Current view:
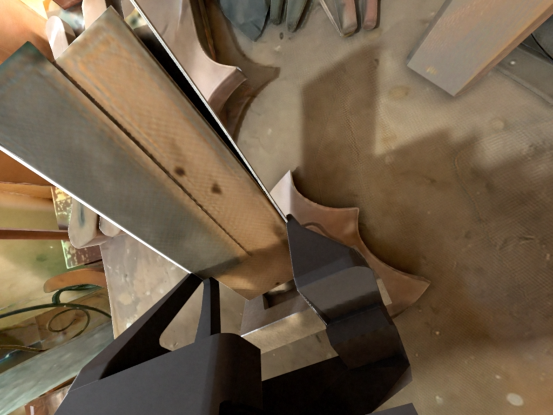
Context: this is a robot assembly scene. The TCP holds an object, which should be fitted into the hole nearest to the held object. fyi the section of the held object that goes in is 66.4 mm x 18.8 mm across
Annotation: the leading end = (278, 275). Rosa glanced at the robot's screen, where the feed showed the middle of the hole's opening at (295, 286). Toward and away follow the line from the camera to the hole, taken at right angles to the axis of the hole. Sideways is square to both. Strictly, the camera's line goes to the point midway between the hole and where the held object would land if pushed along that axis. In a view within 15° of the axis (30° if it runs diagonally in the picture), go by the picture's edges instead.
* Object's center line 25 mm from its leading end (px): (262, 259)
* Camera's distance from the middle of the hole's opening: 17.1 cm
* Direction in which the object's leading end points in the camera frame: [0.49, 0.67, 0.55]
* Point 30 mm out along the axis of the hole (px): (278, 261)
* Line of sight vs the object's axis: 41 degrees
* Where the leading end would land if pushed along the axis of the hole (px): (289, 291)
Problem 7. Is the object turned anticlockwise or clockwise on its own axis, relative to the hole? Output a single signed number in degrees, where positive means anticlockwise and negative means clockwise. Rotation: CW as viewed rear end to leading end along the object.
1
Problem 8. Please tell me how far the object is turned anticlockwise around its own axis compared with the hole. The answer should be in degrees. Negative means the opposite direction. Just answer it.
1
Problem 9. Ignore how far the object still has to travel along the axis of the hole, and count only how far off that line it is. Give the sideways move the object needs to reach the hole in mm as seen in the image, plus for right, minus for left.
+6.1 mm
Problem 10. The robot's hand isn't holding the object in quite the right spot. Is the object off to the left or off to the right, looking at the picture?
It's off to the left.
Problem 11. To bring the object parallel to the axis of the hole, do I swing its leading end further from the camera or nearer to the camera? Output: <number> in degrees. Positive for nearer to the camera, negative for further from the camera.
14
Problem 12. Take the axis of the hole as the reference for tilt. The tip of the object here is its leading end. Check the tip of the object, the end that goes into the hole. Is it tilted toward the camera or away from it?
Away from it
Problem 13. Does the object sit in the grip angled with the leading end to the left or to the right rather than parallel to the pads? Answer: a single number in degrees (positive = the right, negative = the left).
3
